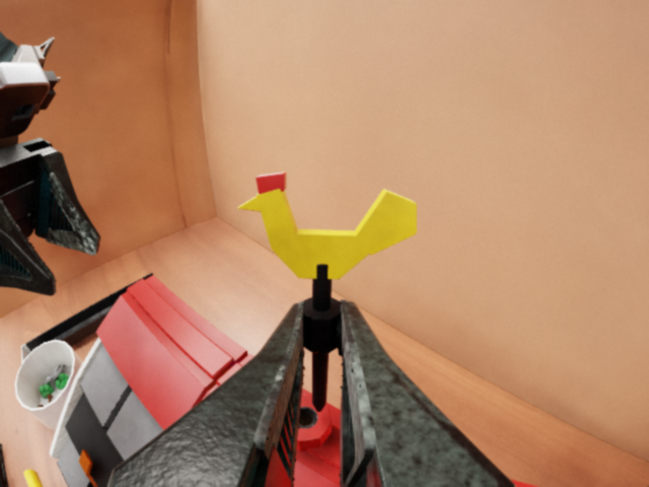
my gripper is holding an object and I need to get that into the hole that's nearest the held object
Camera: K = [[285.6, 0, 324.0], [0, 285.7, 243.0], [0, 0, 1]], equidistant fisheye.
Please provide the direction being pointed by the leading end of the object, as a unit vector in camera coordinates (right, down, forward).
[-0.03, 0.95, 0.32]
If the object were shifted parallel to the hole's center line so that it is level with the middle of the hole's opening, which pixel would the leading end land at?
(319, 413)
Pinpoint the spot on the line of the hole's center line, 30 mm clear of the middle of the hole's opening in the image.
(301, 386)
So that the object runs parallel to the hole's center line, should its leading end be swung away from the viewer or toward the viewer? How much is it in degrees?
14° away
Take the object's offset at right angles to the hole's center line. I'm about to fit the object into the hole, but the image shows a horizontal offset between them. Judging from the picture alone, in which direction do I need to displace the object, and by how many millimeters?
Left, 6.2 mm.
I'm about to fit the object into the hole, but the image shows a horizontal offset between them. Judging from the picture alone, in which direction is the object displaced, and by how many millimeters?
Right, 6.2 mm.
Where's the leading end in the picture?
(319, 410)
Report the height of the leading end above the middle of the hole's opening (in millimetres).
3.7
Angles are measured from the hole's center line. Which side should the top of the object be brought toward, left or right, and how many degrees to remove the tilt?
Left, 2°
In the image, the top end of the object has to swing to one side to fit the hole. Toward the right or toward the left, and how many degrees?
Toward the left, 2°
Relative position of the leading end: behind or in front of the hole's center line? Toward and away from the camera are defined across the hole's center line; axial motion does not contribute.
behind
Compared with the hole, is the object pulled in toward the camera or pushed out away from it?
Pushed out
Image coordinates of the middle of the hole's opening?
(305, 417)
